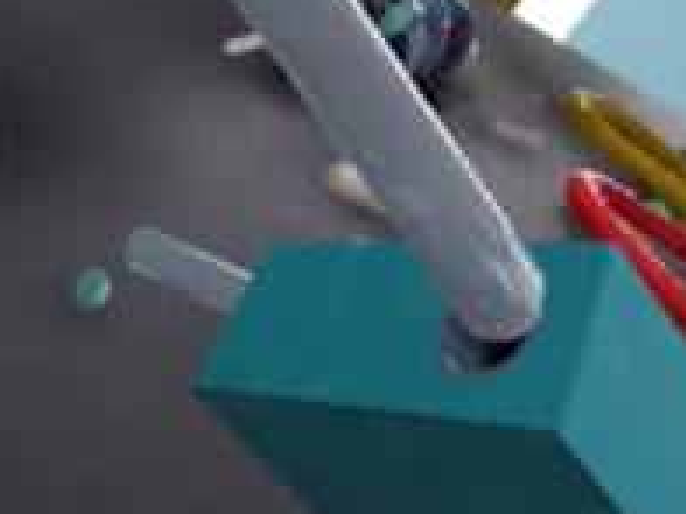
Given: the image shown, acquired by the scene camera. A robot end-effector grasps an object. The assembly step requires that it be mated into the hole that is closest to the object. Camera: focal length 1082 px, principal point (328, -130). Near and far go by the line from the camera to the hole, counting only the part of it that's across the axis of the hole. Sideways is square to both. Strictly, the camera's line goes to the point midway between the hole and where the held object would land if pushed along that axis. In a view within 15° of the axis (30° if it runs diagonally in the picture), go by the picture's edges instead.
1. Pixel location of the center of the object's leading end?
(518, 321)

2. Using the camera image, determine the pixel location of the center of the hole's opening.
(487, 323)

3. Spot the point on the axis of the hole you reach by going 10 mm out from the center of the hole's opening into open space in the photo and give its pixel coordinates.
(418, 239)

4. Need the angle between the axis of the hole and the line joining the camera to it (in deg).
47°

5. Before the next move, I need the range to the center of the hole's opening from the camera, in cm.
9.0 cm

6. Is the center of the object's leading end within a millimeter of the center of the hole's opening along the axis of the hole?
yes

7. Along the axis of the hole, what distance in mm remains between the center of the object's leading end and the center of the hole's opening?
1 mm

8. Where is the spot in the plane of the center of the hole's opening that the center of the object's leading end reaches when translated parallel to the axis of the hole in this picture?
(523, 326)

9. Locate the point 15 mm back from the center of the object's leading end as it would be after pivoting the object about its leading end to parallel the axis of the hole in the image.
(413, 187)

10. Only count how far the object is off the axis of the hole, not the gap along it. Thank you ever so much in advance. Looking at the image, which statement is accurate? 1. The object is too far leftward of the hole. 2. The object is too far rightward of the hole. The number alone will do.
2

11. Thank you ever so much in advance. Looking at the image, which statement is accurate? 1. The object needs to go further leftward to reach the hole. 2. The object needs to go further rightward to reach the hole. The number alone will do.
1

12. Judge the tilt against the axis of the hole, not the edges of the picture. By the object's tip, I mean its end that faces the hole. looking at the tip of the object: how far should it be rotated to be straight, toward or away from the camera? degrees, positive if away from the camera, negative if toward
+7°

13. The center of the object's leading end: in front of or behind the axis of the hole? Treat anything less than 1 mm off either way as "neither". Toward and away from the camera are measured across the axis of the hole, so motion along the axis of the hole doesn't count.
in front

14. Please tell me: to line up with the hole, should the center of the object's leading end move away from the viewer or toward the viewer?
away

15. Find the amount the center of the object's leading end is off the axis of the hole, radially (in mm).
3 mm
